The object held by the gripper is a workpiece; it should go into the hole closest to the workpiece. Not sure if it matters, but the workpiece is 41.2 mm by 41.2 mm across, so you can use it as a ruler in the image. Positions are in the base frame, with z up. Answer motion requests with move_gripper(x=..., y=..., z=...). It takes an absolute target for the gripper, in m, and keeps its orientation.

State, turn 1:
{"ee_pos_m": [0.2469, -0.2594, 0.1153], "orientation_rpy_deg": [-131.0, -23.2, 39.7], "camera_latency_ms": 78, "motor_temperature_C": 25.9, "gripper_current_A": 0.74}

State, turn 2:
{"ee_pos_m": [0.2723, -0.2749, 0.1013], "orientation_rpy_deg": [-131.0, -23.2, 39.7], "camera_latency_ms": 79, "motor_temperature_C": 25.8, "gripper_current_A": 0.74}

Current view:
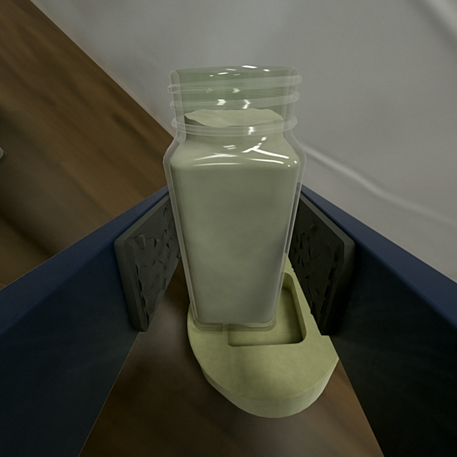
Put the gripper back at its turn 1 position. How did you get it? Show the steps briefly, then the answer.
Now at [0.2723, -0.2749, 0.1013]
Move by [-0.0254, 0.0155, 0.0140]
x: 0.2723 - 0.0254 = 0.2469
y: -0.2749 + 0.0155 = -0.2594
z: 0.1013 + 0.0140 = 0.1153
Final answer: move_gripper(x=0.2469, y=-0.2594, z=0.1153)
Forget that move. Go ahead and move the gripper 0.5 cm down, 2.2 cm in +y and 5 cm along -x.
move_gripper(x=0.2223, y=-0.2529, z=0.0963)
